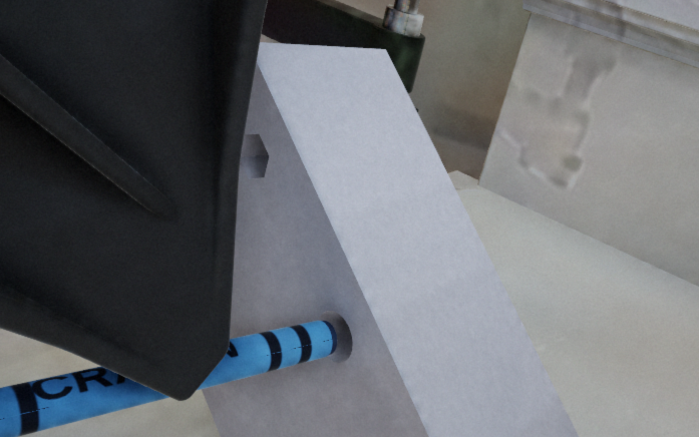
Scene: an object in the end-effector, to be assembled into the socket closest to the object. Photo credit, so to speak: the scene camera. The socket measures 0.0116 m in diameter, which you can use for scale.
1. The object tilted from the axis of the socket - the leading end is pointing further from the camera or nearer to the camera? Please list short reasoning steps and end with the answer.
Leading end at (328, 337)
50 mm back along its center line: (78, 396)
If it were straight, that would be at (88, 418)
The difference has a component of 4.9 px further from the camera
At about 2.34 px/mm, that's 4.9 / 2.34 = 2.1 mm
Its tail end leans asin(2.1 / 50) = 2° that way, so its leading end points nearer to the camera
Final answer: nearer
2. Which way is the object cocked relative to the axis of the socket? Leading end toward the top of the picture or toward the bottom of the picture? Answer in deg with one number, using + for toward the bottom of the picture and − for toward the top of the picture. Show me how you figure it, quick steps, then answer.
Leading end at (328, 337)
50 mm back along its center line: (78, 396)
If it were straight, that would be at (88, 418)
The difference has a component of 25.1 px toward the top of the picture
At about 6.21 px/mm, that's 25.1 / 6.21 = 4.0 mm
Its tail end leans asin(4.0 / 50) = 5° that way, so its leading end points toward the bottom of the picture
Final answer: 5
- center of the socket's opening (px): (334, 336)
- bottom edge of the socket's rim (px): (342, 362)
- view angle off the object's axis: 55°
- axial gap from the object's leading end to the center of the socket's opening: 1.9 mm
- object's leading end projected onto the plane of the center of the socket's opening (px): (334, 334)
